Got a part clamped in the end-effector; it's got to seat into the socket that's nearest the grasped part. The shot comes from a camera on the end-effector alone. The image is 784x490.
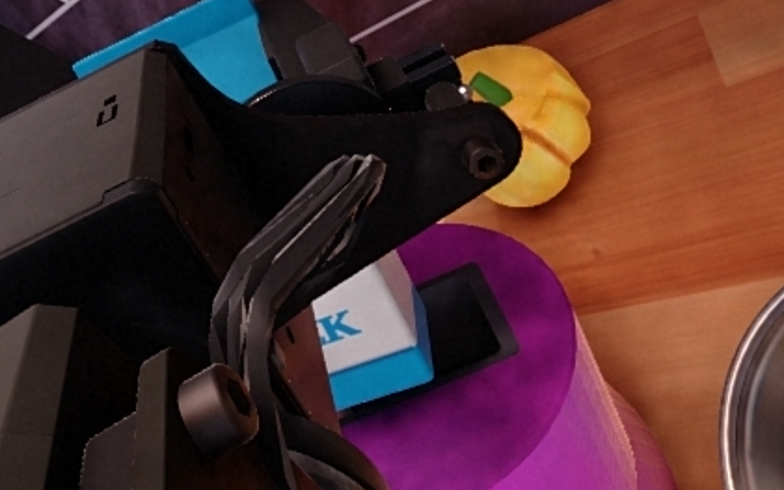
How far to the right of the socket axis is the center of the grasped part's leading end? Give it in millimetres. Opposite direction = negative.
-14.3

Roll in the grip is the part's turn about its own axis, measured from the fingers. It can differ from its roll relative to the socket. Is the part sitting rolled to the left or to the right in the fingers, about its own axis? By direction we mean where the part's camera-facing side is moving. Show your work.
Across its leading end, its midline runs from [263, 398] to [431, 342]
Square in the fingers, that would run from [262, 407] to [429, 334]
So it's rolled about 9° to the left
Answer: Left

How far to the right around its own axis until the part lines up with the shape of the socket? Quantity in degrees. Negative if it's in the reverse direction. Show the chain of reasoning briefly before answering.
Across its leading end, its midline runs from [263, 398] to [431, 342]
Matched to the socket, that would run from [262, 406] to [429, 335]
So it's rolled about 7° to the left
Answer: 7

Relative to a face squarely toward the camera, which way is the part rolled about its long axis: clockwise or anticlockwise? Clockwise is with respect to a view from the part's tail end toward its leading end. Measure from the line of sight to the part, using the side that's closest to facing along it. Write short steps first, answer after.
Across its leading end, its midline runs from [263, 398] to [431, 342]
Square to the camera, that would run from [264, 420] to [423, 323]
So it's rolled about 21° clockwise
Answer: Clockwise

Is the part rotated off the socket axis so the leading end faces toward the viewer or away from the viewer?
Toward

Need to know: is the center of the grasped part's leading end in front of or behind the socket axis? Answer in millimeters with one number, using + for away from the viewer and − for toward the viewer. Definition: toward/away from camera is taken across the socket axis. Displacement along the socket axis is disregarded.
-3.1

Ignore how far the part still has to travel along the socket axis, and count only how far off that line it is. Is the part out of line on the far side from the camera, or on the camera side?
On the camera side, 3.1 mm.
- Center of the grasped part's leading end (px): [344, 371]
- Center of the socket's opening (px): [397, 344]
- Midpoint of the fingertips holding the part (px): [202, 106]
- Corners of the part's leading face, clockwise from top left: [269, 362], [426, 308], [436, 383], [256, 439]
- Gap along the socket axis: 5.0 mm
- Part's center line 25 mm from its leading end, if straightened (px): [299, 298]
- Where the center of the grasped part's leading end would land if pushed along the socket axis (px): [353, 385]
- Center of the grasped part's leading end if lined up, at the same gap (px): [389, 330]
